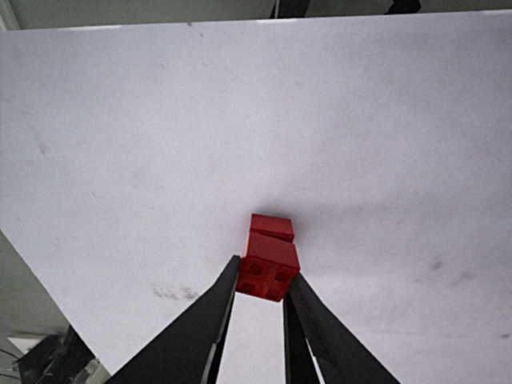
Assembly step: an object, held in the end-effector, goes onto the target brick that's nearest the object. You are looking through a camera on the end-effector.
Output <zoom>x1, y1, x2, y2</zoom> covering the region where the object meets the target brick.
<zoom>220, 210, 320, 310</zoom>
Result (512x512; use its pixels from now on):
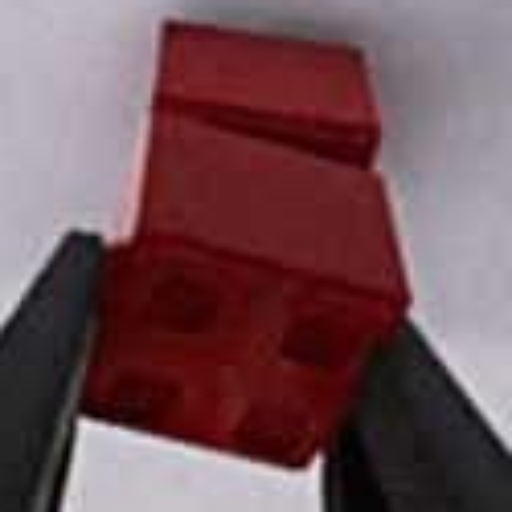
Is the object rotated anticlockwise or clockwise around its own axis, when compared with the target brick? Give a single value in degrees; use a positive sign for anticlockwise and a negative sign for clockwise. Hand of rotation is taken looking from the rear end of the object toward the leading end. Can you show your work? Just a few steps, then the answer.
Across its leading end, its midline runs from (117, 197) to (339, 259)
Matched to the target brick, that would run from (114, 210) to (345, 246)
So it's rolled about 9° clockwise
Final answer: -9
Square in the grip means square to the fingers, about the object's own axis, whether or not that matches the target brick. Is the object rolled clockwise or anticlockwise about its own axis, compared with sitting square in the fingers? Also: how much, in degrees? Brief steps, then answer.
Across its leading end, its midline runs from (117, 197) to (339, 259)
Square in the fingers, that would run from (114, 211) to (345, 245)
So it's rolled about 9° clockwise
Final answer: clockwise, 9 degrees
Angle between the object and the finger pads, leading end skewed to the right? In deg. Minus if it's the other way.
-1
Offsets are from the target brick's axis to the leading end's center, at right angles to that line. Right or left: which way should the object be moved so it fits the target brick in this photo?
right
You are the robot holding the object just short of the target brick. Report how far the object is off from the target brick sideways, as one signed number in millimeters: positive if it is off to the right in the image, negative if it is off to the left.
-2.4 mm
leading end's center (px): (230, 228)
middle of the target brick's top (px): (247, 210)
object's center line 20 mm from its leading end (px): (230, 363)
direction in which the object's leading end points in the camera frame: [0.05, -0.41, 0.91]
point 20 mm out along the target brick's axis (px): (251, 336)
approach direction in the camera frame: [0.05, -0.40, 0.91]
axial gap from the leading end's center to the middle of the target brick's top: 3.4 mm
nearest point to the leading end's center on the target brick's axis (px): (248, 228)
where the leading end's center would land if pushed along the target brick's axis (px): (230, 209)
